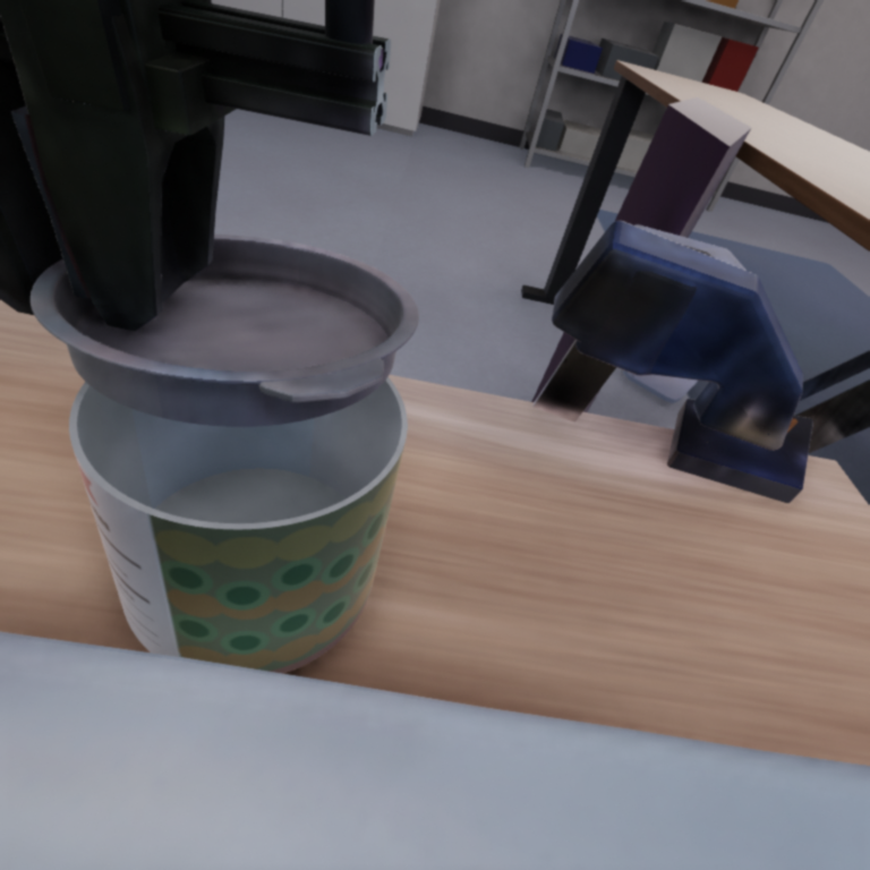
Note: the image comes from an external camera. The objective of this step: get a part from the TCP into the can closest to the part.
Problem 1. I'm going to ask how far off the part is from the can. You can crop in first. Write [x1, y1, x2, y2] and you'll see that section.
[0, 190, 530, 720]
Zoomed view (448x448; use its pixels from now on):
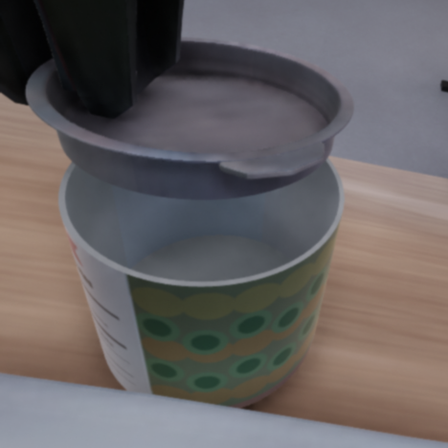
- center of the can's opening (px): [214, 181]
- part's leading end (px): [207, 127]
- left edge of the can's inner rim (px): [66, 181]
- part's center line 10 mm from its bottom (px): [206, 86]
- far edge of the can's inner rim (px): [212, 113]
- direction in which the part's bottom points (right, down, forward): [-0.17, 0.81, 0.56]
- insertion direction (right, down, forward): [-0.20, 0.74, 0.64]
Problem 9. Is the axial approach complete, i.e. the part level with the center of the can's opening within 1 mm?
no
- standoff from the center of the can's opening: 0.0103 m
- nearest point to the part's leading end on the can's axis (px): [213, 146]
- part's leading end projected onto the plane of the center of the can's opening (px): [208, 162]
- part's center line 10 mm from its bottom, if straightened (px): [206, 88]
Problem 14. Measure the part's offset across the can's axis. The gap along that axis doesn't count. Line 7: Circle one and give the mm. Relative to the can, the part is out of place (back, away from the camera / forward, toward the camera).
Back, away from the camera, 7.6 mm
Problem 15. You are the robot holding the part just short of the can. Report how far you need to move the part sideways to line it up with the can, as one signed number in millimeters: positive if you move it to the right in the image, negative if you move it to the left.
+1.3 mm
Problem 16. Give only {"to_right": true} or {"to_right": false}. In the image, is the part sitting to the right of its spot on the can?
{"to_right": false}
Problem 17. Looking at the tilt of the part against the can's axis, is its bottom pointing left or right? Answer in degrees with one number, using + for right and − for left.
0
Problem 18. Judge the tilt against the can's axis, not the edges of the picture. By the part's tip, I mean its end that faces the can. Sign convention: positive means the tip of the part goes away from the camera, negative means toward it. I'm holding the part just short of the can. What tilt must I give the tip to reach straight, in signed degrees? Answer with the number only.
6
